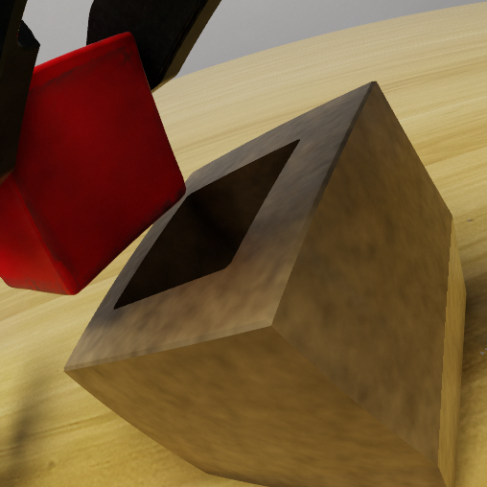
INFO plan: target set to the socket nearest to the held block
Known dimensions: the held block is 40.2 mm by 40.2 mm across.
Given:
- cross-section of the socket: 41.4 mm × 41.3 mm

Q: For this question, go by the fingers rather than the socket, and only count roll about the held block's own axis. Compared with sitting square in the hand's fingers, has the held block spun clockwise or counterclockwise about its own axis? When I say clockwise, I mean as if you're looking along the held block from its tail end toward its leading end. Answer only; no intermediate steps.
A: clockwise
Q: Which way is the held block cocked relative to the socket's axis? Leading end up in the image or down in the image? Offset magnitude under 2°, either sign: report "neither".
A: down
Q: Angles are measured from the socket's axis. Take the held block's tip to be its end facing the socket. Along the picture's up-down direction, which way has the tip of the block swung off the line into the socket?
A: Downward
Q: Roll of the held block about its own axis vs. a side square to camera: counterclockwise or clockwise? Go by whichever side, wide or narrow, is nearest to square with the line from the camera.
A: counterclockwise
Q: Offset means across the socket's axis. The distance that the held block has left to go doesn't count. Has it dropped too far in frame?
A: Yes
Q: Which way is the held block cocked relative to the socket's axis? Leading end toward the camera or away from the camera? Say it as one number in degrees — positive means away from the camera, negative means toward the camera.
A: 5.5
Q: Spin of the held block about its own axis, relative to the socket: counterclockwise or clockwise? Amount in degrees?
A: clockwise, 5.6°
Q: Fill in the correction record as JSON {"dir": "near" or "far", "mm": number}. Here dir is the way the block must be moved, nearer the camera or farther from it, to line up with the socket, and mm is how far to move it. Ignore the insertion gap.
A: {"dir": "near", "mm": 18}
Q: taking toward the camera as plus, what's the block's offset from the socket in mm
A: -18 mm
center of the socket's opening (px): x=202, y=222
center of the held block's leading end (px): x=92, y=242
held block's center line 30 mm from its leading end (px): x=39, y=122
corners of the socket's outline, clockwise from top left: x=188, y=194, x=301, y=137, x=228, y=267, x=111, y=310
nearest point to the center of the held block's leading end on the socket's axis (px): x=170, y=182
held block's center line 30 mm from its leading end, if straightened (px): x=14, y=141
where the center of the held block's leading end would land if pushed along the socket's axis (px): x=122, y=275
